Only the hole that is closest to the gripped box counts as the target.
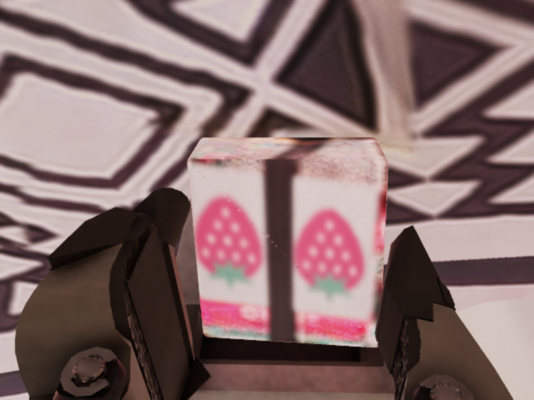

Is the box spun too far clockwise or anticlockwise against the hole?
clockwise
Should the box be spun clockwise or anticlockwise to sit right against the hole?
anticlockwise
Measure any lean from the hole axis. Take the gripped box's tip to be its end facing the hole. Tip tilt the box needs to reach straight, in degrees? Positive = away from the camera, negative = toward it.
+16°
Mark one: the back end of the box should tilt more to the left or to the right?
left
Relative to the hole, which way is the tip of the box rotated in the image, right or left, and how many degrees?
Left, 2 degrees
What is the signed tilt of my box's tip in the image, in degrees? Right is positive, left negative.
-2°
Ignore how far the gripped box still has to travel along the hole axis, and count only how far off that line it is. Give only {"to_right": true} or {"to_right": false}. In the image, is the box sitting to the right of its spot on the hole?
{"to_right": true}
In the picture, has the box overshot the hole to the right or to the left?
It has overshot to the right.
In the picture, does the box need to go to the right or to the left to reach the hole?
It needs to go to the left.
